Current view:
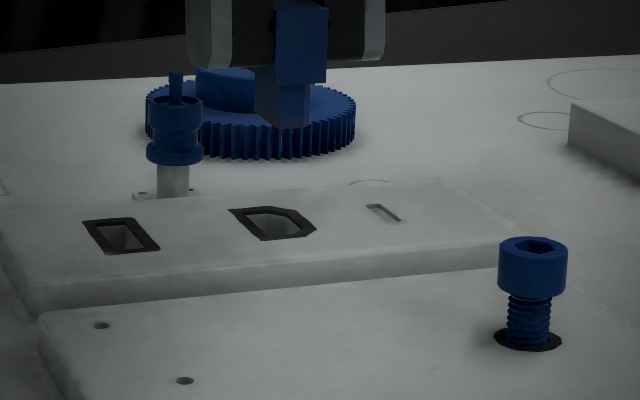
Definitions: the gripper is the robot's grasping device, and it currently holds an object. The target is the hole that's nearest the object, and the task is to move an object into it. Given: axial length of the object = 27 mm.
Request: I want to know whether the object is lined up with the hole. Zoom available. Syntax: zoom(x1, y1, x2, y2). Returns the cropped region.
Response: zoom(60, 0, 450, 390)
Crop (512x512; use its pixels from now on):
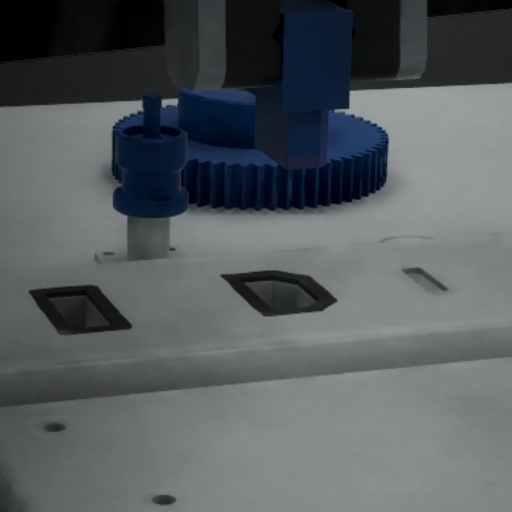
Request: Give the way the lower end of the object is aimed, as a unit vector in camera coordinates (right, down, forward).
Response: [-0.03, 0.96, 0.29]
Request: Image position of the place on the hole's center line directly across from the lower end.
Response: (286, 151)
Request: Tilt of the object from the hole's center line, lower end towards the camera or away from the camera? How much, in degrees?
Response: 1° towards
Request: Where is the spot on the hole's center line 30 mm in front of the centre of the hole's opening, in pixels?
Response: (286, 126)
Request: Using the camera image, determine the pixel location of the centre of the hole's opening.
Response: (282, 291)
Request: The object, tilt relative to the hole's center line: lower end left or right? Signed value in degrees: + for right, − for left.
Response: 0
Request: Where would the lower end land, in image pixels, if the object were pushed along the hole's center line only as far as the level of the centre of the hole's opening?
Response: (287, 297)
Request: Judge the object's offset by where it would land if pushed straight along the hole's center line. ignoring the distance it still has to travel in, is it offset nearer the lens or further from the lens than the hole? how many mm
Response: nearer the lens, 3 mm
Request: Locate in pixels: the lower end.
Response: (291, 156)
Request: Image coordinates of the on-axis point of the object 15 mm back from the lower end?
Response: (294, 70)
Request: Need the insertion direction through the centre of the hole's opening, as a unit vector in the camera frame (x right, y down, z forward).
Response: [-0.04, 0.95, 0.30]
